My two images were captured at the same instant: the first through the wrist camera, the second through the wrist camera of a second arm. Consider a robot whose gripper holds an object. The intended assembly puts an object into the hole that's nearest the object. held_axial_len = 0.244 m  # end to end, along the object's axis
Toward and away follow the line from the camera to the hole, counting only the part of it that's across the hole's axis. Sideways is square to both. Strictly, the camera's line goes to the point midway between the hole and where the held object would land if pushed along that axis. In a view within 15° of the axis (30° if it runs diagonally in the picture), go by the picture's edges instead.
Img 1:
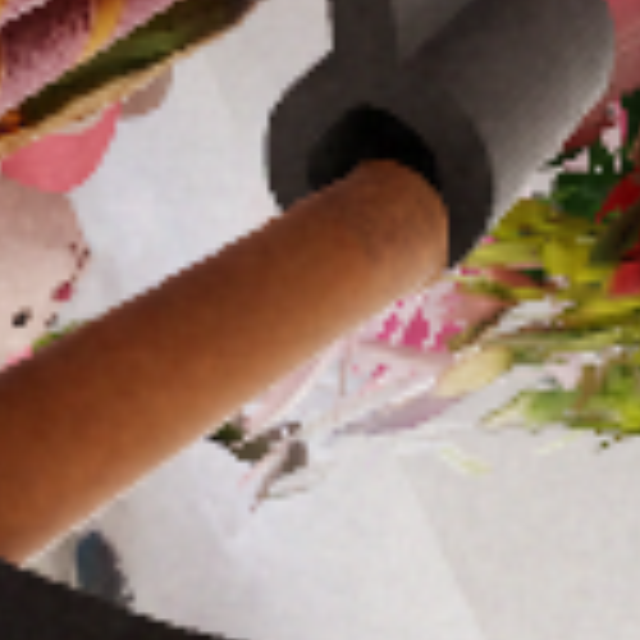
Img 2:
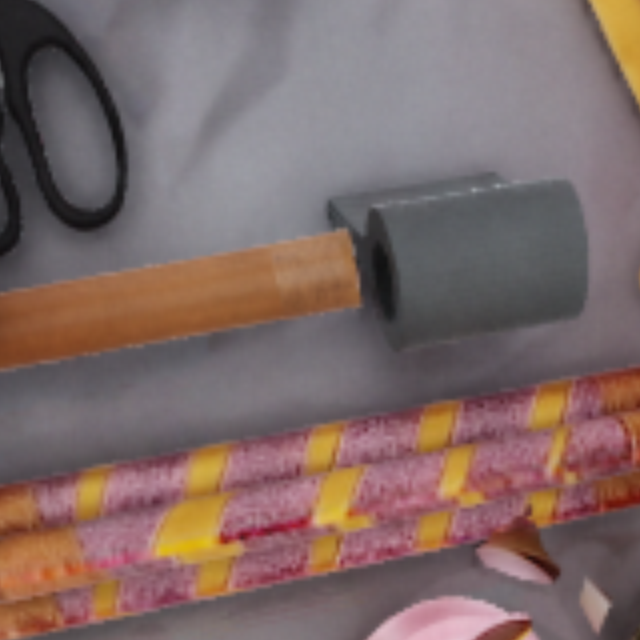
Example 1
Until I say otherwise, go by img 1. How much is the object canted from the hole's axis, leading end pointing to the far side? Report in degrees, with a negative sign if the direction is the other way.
4

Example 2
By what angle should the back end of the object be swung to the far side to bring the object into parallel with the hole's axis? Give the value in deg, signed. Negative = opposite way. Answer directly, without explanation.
4
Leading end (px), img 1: x=390, y=227
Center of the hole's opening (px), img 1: x=373, y=175
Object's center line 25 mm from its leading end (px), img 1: x=300, y=283
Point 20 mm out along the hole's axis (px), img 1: x=314, y=235
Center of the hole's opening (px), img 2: x=383, y=281
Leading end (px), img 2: x=355, y=267
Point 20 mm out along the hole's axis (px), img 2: x=316, y=293
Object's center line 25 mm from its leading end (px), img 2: x=268, y=283
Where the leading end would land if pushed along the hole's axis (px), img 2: x=385, y=262
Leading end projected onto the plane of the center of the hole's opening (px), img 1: x=414, y=201

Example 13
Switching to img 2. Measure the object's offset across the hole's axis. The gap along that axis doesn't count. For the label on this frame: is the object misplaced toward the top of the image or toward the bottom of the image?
Top

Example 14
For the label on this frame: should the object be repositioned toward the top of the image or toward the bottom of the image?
Bottom
